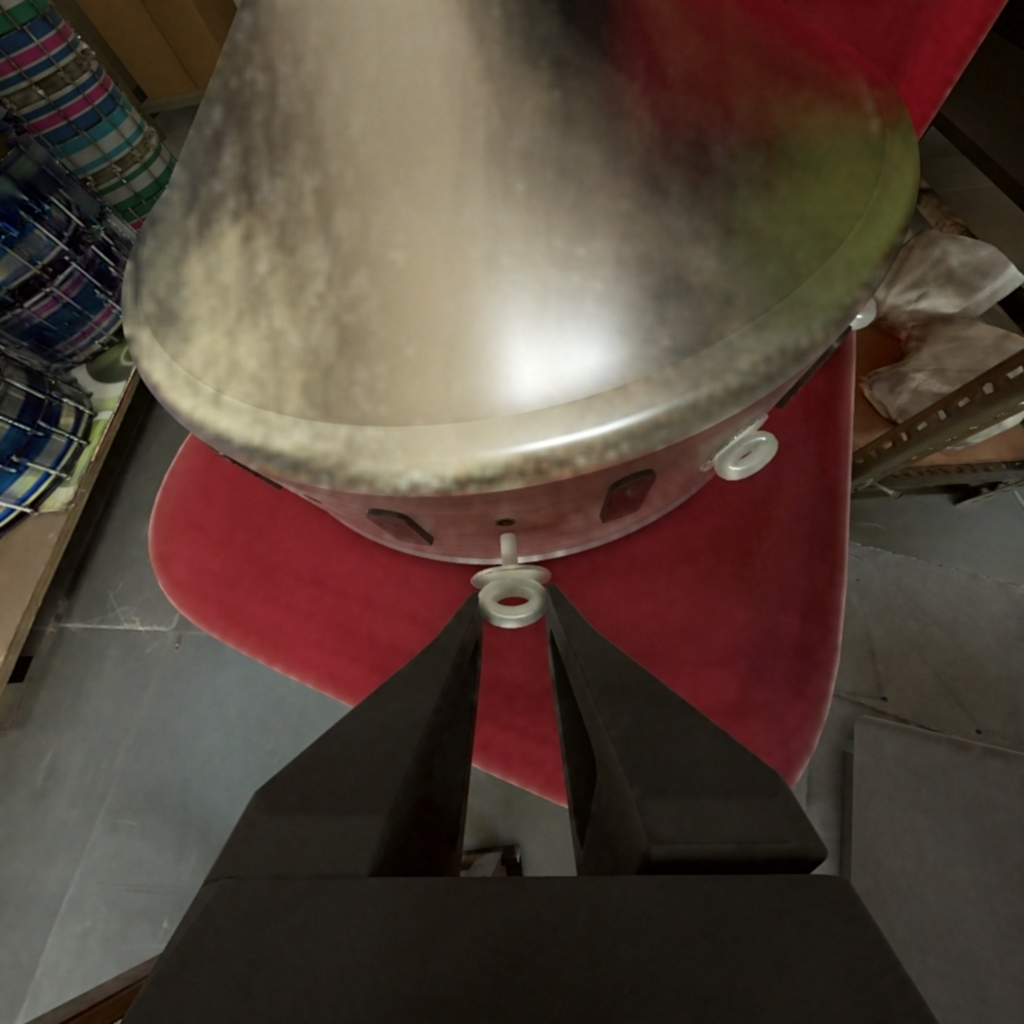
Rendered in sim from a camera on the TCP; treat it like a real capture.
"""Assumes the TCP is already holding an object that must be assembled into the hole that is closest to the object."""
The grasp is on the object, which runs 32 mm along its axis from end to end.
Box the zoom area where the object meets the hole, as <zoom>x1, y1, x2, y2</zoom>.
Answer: <zoom>440, 500, 590, 650</zoom>
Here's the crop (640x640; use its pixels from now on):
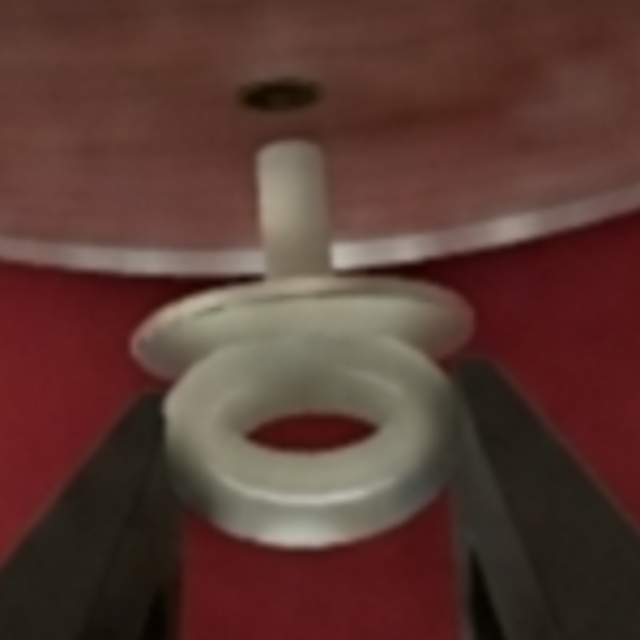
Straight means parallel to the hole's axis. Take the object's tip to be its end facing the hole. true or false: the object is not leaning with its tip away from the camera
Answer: false
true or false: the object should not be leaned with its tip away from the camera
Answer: true
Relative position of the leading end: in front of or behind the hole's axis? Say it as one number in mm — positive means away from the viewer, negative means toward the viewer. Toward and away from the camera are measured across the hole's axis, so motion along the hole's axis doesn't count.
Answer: 0
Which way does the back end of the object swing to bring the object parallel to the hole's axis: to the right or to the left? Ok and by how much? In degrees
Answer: 0°
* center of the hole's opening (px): [280, 98]
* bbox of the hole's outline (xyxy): [244, 85, 316, 111]
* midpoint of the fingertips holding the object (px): [315, 431]
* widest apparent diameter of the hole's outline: 72 px
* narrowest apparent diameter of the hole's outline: 24 px
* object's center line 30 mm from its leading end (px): [319, 521]
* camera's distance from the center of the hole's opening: 11.9 cm
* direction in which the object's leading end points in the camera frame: [-0.08, -0.89, 0.45]
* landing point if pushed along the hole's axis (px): [286, 99]
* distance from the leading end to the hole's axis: 1 mm
